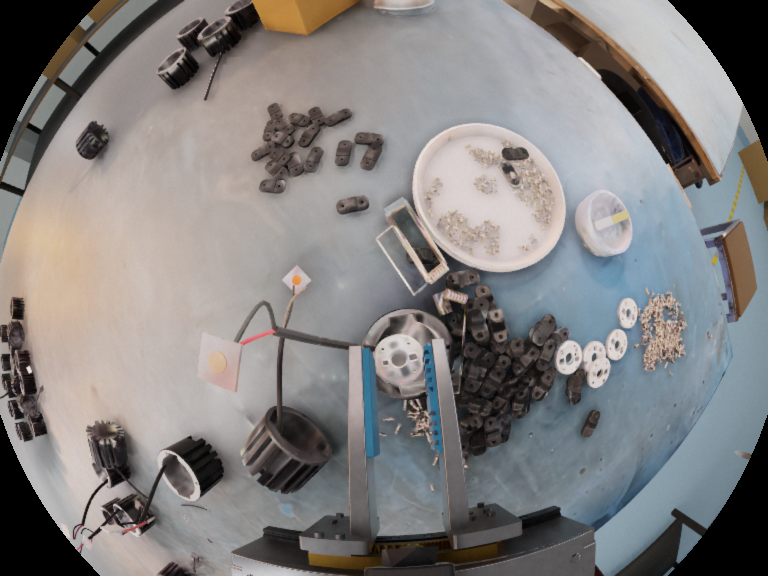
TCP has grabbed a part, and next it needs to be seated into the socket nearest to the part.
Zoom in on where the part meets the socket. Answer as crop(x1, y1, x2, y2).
crop(300, 300, 480, 480)
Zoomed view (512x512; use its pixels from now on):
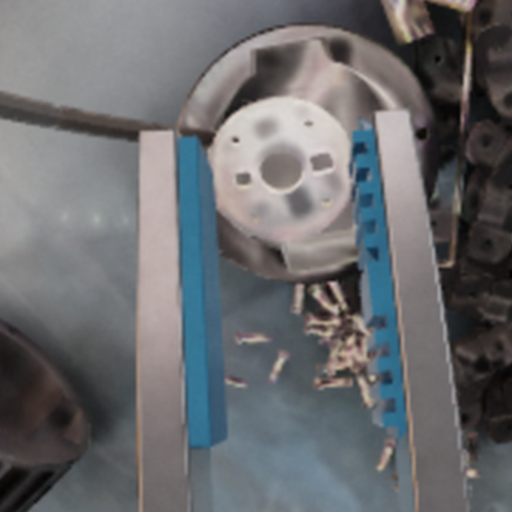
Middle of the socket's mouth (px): (307, 157)
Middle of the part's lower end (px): (281, 168)
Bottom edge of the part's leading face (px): (280, 237)
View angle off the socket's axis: 9°
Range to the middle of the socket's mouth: 15.0 cm
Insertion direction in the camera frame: [0.06, 0.09, 0.99]
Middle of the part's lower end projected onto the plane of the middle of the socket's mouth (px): (281, 159)
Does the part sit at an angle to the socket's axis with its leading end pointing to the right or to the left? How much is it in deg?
Unclear from this view: probably between 23° left and 10° right. I'd look again from closer, or from another side.
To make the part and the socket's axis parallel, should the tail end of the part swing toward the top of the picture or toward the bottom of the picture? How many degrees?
Unclear from this view: probably between 34° up and 1° up. A closer look or another angle would help.
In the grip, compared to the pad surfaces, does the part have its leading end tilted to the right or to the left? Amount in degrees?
Unclear from this view: somewhere between 8° left and 34° right. I'd look again from closer, or from another side.
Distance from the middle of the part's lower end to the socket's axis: 4.9 mm
